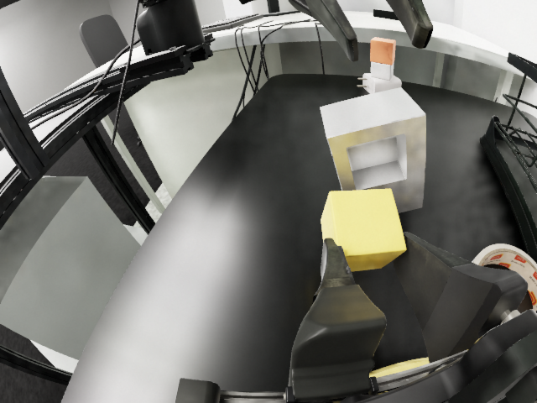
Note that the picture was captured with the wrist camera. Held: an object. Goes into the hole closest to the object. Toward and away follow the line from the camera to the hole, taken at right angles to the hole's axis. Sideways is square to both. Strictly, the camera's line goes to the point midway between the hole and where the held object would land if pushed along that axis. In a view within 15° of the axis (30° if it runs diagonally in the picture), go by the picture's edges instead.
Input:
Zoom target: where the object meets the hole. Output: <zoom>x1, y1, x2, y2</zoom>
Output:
<zoom>270, 70, 510, 310</zoom>
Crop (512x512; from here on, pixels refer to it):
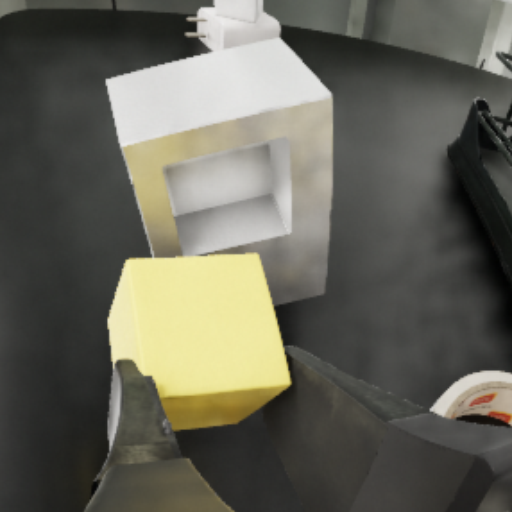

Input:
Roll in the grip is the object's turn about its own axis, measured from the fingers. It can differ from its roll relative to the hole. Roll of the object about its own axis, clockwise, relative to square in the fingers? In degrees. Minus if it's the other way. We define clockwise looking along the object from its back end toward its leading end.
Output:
-1

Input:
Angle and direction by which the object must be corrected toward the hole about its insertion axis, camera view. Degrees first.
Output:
20° counterclockwise

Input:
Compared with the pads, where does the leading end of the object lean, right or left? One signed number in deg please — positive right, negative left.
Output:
0

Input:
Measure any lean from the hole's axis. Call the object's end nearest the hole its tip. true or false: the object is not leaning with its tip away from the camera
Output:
true

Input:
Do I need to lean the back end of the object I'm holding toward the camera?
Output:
Yes.

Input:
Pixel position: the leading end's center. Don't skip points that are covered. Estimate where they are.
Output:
[178, 288]

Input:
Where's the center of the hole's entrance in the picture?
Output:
[233, 201]

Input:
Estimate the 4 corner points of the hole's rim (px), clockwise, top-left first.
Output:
[161, 165], [288, 135], [292, 233], [182, 258]

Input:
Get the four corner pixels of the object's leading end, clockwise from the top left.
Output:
[125, 257], [260, 251], [218, 311], [106, 318]

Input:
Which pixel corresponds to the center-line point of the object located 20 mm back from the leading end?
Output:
[191, 359]

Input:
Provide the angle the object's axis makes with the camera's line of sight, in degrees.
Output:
65

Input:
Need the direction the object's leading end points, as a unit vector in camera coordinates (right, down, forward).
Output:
[-0.03, -0.88, 0.48]

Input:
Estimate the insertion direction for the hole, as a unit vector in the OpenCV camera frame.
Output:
[0.08, -0.73, 0.68]

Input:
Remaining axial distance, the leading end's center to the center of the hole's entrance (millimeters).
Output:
25.6 mm

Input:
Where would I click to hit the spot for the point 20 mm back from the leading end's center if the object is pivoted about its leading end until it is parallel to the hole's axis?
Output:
[190, 349]

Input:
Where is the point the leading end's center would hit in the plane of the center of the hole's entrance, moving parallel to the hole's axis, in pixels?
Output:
[164, 224]

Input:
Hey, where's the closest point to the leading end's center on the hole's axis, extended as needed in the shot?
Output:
[256, 263]
